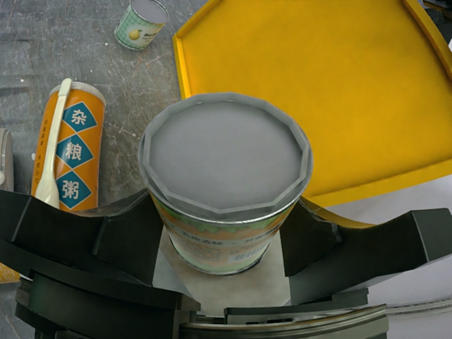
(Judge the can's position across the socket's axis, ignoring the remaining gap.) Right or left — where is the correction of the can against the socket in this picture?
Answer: Right
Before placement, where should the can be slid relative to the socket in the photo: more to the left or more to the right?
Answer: It should be slid more to the right.
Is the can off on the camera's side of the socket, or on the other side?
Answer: the camera's side
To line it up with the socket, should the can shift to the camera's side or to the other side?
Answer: the other side
